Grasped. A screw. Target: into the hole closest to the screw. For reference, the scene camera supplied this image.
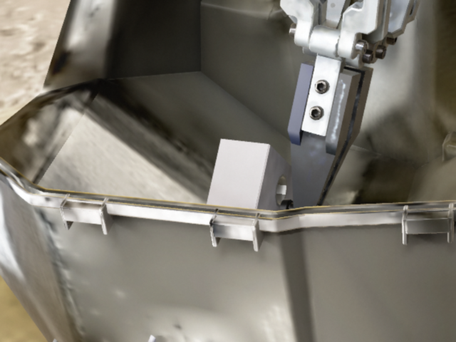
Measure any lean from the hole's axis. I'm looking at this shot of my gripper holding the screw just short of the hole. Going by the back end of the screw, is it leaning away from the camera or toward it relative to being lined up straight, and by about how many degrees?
Toward the camera, 6°
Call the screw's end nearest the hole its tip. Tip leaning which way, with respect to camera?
Away from the camera.
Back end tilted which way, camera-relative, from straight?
Toward the camera.
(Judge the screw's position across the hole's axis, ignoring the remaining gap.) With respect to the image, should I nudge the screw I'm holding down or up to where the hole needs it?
up
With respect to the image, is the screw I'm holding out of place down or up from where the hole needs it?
down
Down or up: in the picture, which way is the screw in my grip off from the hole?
down
